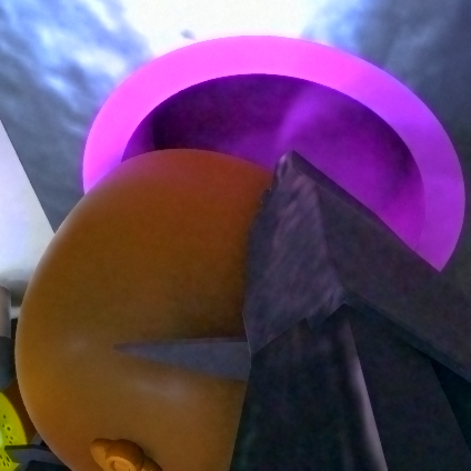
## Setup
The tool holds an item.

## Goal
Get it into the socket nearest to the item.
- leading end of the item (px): (215, 266)
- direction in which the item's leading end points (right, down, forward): [0.22, -0.43, 0.88]
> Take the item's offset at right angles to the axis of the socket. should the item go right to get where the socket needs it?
yes
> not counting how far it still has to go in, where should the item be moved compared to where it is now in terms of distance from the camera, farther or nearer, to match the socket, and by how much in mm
nearer, 9.1 mm
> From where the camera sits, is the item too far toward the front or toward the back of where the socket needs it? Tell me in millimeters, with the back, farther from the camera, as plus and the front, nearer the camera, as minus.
+9.1 mm
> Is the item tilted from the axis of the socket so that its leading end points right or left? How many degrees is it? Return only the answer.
right, 7.4°
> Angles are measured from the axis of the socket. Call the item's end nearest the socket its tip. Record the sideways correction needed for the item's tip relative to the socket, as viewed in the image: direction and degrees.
Left, 7.4°
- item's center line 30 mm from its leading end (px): (135, 443)
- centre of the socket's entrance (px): (269, 209)
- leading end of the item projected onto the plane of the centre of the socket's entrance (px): (221, 242)
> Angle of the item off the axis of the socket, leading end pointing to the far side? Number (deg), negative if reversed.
1.2
